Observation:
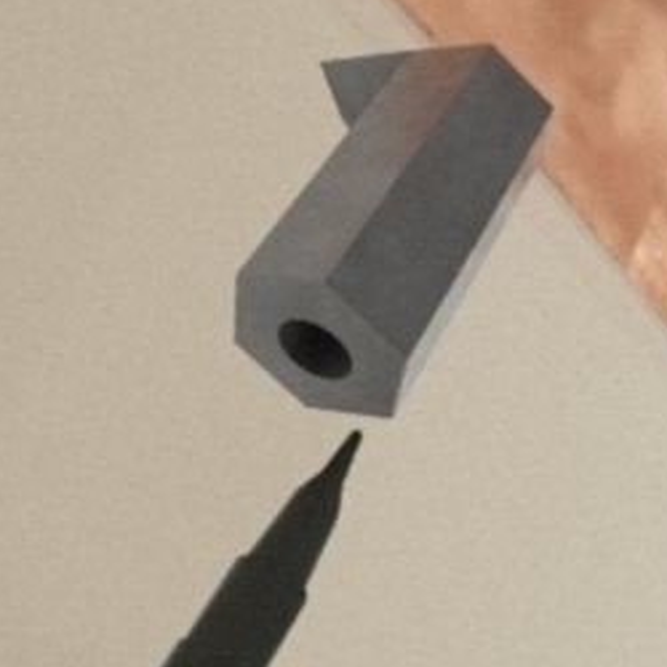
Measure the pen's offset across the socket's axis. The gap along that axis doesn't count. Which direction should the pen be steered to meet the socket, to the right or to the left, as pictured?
It should be steered to the left.
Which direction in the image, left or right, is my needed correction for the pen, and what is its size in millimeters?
Left, 10 mm
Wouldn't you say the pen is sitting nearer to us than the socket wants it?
No
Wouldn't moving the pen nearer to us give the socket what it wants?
Yes
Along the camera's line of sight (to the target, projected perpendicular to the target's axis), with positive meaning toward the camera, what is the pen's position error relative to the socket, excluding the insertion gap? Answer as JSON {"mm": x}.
{"mm": -2}
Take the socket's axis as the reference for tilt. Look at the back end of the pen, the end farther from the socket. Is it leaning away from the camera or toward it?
Toward it
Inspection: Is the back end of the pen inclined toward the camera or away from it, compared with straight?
The back end is inclined 2° toward the camera.
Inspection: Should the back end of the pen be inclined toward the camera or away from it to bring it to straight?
The back end should be inclined 2° away from the camera.
